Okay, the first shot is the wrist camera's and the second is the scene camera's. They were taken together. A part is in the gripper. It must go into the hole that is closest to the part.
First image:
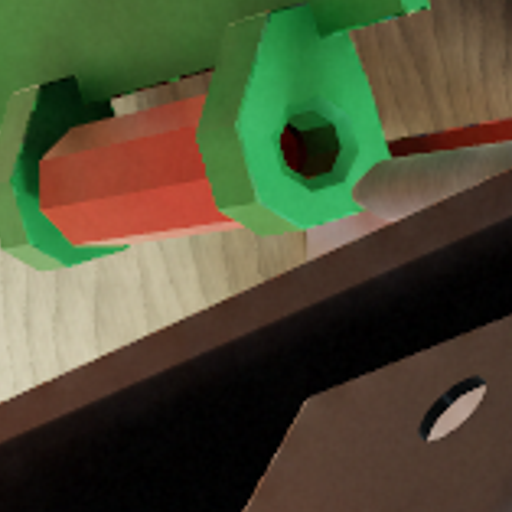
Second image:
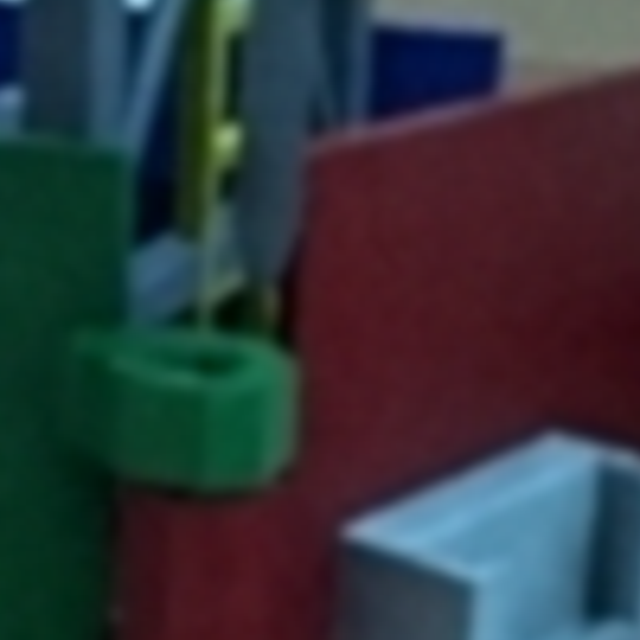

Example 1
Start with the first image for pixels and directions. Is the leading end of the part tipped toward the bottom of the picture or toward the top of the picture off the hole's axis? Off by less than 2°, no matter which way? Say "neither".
neither
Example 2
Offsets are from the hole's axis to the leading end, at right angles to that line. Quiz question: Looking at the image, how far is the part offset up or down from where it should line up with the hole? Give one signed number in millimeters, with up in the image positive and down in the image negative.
-6 mm
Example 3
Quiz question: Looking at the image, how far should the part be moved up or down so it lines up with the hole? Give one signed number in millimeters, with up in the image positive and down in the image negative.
+6 mm
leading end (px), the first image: [360, 193]
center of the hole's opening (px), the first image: [315, 143]
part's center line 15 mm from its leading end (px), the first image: [438, 183]
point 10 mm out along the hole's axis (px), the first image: [362, 133]
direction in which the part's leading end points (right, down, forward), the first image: [-0.56, 0.03, 0.83]
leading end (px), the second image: [258, 290]
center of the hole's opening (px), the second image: [199, 358]
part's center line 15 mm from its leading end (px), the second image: [272, 129]
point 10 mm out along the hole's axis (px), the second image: [204, 256]
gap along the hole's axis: 8 mm
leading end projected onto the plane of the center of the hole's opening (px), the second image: [254, 371]
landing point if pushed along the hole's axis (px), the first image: [324, 199]
